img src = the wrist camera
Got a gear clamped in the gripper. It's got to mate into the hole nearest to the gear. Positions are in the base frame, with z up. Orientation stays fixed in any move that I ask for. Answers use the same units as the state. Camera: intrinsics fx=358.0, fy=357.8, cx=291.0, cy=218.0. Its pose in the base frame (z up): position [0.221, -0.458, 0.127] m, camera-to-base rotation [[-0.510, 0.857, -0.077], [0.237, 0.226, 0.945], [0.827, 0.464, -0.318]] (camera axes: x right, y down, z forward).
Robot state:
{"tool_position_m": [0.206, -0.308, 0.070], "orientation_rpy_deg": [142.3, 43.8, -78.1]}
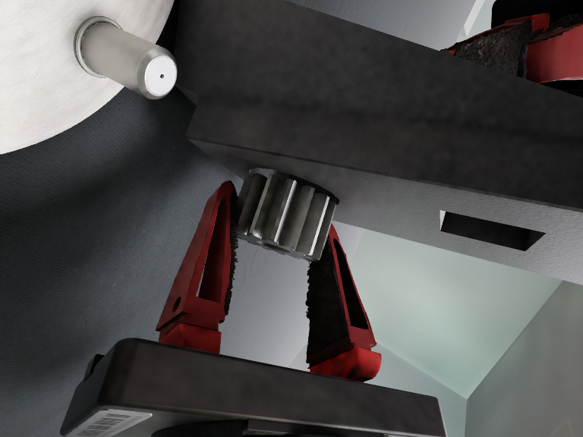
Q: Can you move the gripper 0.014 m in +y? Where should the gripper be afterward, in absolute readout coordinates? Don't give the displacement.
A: [0.206, -0.294, 0.070]
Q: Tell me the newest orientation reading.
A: [142.3, 43.8, -78.1]
